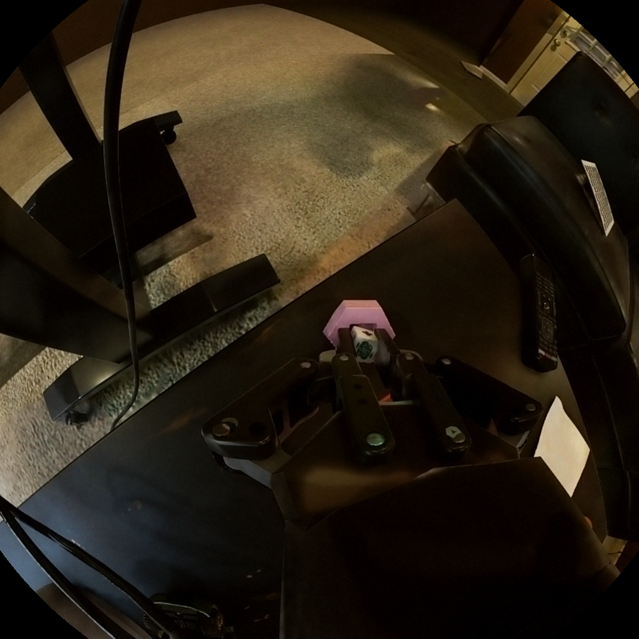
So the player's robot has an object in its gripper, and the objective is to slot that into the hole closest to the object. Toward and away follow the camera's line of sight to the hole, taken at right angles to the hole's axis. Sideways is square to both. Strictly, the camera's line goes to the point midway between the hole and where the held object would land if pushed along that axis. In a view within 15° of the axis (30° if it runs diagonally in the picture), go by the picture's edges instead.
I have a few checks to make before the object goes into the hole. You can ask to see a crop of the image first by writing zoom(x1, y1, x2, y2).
zoom(320, 290, 420, 390)
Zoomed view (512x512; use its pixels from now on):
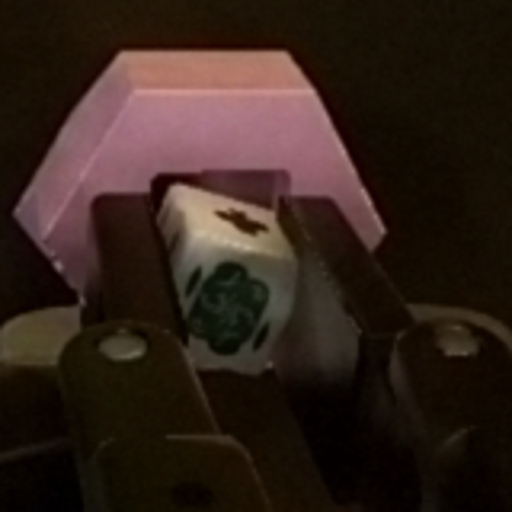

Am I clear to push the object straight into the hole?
Not yet. Roll the object 19° counterclockwise, as seen from its tail end. Move the object 2.0 mm right. Then slide it straight in.
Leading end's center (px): (205, 251)
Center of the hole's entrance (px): (217, 237)
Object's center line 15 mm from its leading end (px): (224, 305)
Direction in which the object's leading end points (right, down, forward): [-0.01, -0.36, 0.93]
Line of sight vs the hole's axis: 25°
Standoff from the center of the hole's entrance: 2.0 mm
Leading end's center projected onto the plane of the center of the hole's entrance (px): (203, 245)
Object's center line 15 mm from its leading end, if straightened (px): (224, 303)
